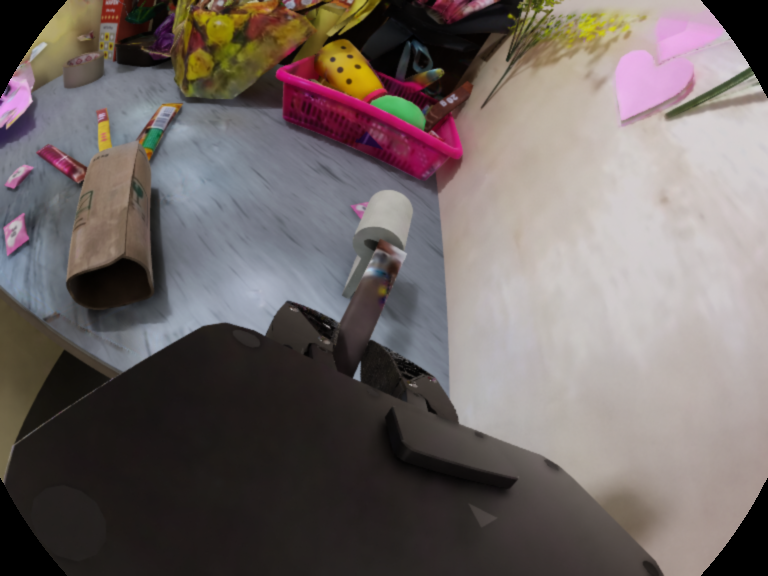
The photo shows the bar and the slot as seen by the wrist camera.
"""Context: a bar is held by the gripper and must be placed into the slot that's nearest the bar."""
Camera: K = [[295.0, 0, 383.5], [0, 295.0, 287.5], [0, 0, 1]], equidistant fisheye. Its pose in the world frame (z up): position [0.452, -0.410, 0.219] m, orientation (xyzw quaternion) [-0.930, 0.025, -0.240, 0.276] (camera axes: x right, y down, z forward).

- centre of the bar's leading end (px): (393, 246)
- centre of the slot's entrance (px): (377, 247)
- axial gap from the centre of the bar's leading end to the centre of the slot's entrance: 2.7 mm
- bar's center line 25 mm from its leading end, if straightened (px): (387, 270)
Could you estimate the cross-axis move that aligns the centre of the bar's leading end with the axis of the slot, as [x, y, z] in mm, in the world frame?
[-7.8, 3.4, -10.6]
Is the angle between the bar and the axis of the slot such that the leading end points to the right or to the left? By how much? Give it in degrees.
right, 8 degrees
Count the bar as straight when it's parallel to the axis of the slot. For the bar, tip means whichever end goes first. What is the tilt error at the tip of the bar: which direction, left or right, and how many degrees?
Right, 8°
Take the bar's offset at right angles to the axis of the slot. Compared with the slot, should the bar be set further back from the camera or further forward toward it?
Further back
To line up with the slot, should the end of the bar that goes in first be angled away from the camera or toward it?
away
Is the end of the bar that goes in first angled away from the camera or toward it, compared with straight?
toward
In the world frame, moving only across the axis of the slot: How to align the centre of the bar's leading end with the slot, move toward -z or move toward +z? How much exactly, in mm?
-z, 10.6 mm
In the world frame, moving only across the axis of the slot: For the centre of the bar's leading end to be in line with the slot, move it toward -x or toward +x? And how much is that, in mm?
-x, 7.8 mm
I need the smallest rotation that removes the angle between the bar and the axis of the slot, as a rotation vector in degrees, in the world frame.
[-12, 5, 5]
